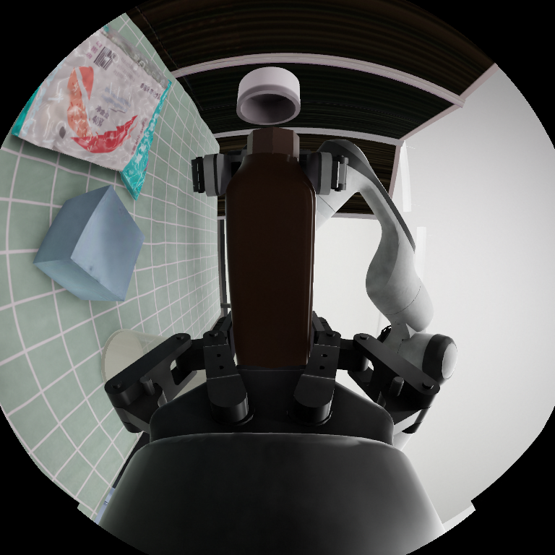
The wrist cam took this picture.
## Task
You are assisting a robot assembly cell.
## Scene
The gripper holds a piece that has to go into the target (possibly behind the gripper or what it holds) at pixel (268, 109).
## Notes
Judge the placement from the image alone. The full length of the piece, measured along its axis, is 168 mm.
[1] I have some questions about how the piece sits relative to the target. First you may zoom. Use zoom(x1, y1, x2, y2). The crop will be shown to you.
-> zoom(80, 20, 350, 290)
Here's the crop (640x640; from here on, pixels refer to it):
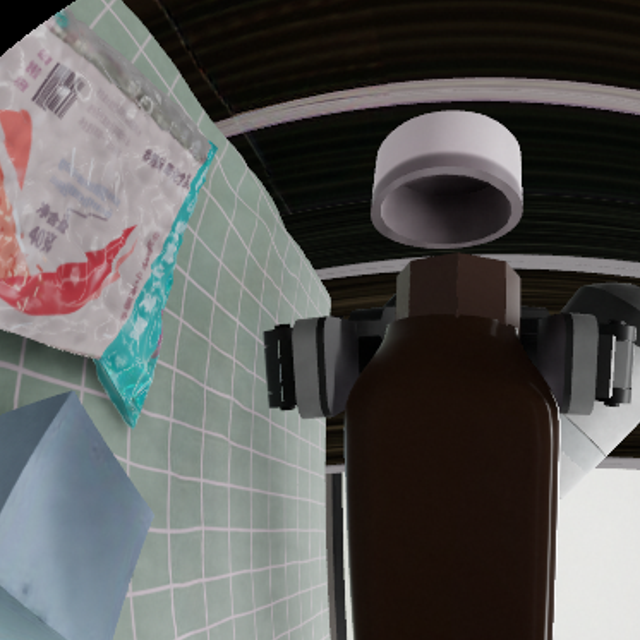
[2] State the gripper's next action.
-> Swing the piece's tail end 7 degrees toward the viewer, pivoting on its leading end. Move the piece 3.1 mm to the left and 7.2 mm toward the viewer. Then push it straight in.
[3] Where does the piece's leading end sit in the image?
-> [458, 275]
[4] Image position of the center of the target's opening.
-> [446, 212]
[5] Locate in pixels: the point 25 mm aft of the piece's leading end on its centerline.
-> [457, 368]
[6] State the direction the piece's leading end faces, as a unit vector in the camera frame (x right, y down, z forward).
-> [0.01, -0.95, -0.30]
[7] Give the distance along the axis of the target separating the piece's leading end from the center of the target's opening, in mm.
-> 15.6 mm
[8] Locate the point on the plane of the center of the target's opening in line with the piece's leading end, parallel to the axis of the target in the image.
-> [458, 226]
